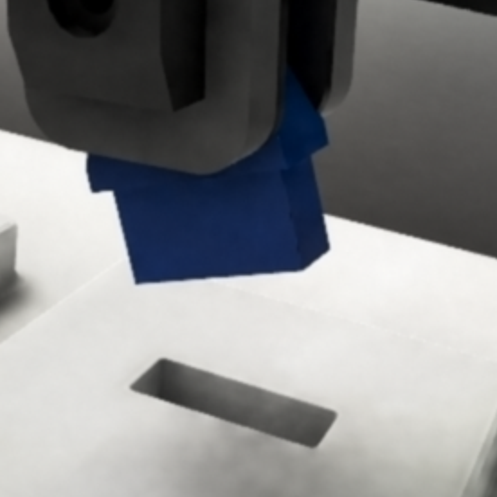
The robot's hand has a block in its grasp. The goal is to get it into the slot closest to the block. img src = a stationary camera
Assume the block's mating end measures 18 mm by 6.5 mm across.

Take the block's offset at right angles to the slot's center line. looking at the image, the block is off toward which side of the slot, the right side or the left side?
the left side

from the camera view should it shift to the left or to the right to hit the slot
to the right

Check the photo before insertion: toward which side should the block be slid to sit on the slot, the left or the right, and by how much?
The right, 2.0 mm

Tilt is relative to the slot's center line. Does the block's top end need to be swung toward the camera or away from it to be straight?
The top end needs to be swung toward the camera.

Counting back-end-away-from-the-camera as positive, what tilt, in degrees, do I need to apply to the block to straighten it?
-9 degrees

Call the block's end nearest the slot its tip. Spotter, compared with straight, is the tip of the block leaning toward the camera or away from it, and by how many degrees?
Toward the camera, 9°

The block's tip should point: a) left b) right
a

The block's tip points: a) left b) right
b
